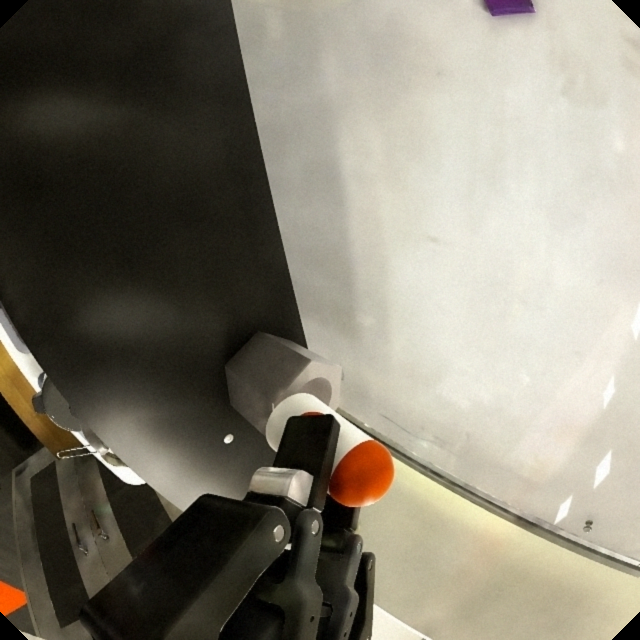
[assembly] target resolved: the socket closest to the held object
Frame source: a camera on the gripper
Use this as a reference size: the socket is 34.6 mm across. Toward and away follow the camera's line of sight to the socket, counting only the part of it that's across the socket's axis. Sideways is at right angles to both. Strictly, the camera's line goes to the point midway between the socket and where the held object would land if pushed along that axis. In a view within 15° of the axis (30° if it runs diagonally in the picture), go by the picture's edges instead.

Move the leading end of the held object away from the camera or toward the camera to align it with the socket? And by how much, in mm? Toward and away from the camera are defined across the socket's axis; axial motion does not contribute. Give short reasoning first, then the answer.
Leading end at [294, 423], socket at [310, 405]
Gap along the axis ≈ 7.8 mm
Pushed straight in, it lands at [284, 415]
Its miss has a component of 15.3 px toward the camera
Scale that way ≈ 1.07 px/mm
Offset = 15.3 / 1.07 = 14.3 mm
Final answer: 14.3 mm away
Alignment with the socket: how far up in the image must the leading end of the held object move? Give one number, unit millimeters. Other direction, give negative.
12.5
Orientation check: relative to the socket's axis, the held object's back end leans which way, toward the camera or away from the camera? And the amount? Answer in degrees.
11 degrees toward
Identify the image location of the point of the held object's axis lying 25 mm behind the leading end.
[326, 448]
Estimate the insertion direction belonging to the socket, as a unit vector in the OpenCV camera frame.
[-0.71, -0.29, 0.64]
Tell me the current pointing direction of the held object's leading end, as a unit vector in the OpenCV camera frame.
[-0.61, -0.20, 0.77]
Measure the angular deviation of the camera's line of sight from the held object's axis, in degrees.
45
